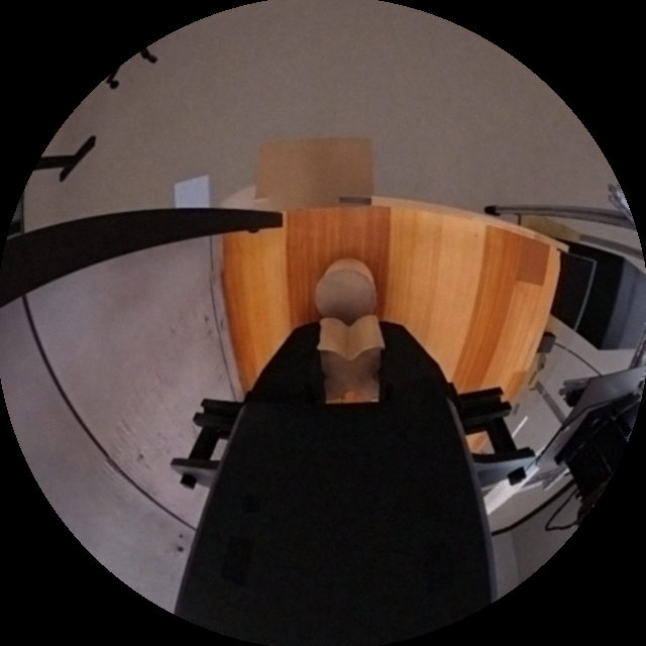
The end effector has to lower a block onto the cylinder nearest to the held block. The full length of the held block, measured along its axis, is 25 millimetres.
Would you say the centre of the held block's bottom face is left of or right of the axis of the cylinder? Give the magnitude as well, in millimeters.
Right, 4.6 mm
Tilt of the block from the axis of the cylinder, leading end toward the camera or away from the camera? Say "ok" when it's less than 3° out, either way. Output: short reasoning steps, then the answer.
If it were straight, the block would be seen about 29° from end-on
It's seen about 31° from end-on
Its tail end leans 31 - 29 = 2° away from the camera, so its leading end points toward the camera
Answer: ok
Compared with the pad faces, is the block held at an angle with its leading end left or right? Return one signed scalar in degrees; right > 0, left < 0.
0
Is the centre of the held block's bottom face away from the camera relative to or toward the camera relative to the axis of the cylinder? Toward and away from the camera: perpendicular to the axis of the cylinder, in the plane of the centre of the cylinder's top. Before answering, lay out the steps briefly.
Leading end at (349, 340), cylinder at (345, 298)
Gap along the axis ≈ 10.2 mm
Pushed straight on, it lands at (350, 330)
Its miss has a component of 30.9 px away from the camera
Scale that way ≈ 1.95 px/mm
Offset = 30.9 / 1.95 = 15.8 mm
Answer: Away
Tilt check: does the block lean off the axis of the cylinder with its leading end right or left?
Left
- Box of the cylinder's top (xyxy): [314, 268, 376, 327]
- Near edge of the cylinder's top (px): (349, 268)
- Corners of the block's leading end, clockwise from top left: (319, 317), (377, 314), (376, 361), (325, 364)
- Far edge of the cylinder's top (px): (341, 326)
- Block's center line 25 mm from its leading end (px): (350, 376)
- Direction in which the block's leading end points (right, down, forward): [0.09, -0.44, 0.89]
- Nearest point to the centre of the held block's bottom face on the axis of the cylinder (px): (343, 306)
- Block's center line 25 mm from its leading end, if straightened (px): (346, 375)
